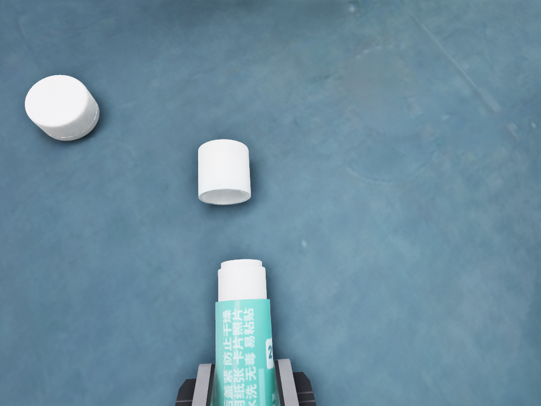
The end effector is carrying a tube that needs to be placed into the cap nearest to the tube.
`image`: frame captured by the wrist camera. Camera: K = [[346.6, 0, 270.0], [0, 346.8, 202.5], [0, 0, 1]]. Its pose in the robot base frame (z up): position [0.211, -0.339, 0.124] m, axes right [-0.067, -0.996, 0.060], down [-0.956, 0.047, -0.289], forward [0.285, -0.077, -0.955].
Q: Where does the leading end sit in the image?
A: [241, 262]
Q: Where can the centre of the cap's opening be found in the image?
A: [224, 197]
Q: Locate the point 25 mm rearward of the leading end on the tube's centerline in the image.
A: [243, 320]
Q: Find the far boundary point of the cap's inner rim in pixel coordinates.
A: [225, 204]
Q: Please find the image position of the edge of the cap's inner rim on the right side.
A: [247, 196]
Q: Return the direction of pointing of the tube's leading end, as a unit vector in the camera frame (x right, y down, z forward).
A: [-0.06, -0.95, 0.32]
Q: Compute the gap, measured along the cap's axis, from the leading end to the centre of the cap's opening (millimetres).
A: 31.6 mm
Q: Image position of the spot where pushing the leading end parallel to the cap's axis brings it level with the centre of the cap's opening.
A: [238, 197]
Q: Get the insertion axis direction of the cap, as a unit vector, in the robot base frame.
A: [1.00, 0.00, 0.00]
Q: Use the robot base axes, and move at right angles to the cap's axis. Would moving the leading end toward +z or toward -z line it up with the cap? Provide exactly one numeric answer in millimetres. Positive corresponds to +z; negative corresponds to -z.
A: +0.4
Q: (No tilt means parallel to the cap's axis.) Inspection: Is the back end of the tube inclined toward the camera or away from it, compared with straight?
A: The back end is inclined 2° toward the camera.
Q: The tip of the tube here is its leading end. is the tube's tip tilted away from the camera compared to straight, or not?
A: yes
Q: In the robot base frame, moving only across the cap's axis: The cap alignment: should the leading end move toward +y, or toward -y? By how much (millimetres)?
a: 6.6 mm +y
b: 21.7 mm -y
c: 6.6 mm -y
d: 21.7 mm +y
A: a
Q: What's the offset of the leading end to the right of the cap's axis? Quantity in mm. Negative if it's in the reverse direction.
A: +6.6
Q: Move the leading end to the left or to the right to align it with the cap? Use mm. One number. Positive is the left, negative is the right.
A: +6.6
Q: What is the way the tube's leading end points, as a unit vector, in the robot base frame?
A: [1.00, -0.01, -0.04]
